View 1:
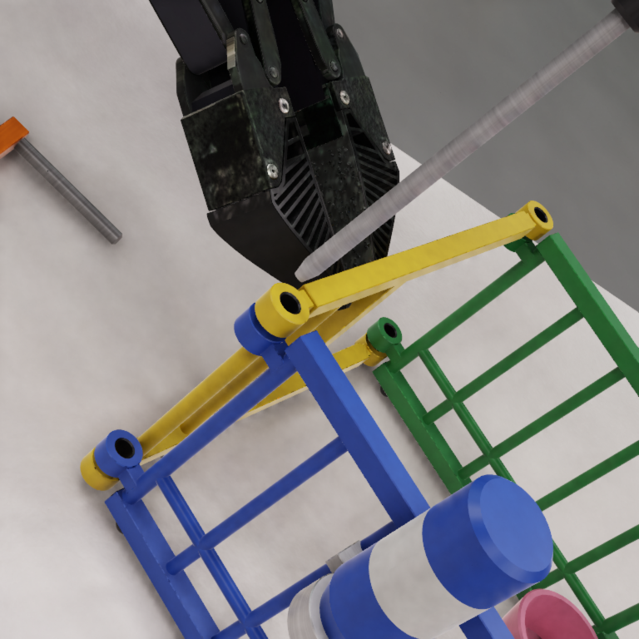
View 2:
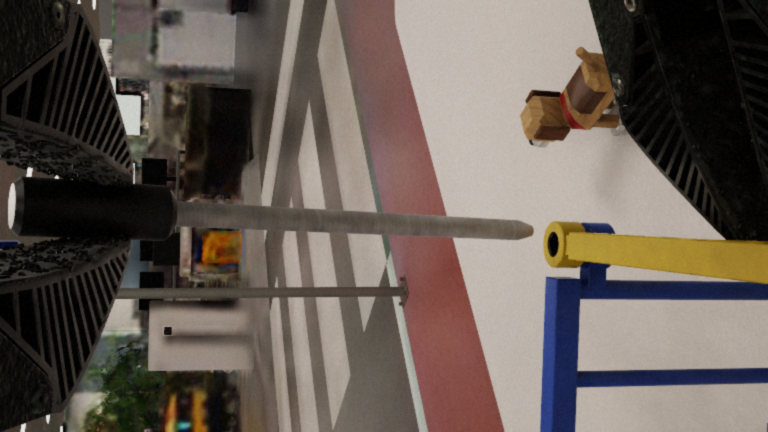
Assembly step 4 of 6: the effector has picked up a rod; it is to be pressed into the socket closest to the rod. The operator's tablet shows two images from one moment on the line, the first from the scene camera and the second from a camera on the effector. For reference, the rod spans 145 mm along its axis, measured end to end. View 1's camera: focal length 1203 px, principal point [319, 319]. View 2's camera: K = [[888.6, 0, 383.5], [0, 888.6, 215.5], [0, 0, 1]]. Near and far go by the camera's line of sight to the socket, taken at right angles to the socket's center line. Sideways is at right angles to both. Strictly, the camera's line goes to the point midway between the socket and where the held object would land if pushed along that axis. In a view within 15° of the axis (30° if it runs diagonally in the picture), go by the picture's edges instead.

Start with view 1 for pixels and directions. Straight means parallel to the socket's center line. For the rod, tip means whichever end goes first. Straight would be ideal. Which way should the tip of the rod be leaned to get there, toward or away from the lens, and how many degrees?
Away from the lens, 15.8°

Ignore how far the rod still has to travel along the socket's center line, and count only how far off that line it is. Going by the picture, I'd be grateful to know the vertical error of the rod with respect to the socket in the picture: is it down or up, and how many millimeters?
Up, 3.8 mm

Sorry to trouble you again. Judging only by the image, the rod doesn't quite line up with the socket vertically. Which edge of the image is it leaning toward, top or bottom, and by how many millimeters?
Top, 3.8 mm

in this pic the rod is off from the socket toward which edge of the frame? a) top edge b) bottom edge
a
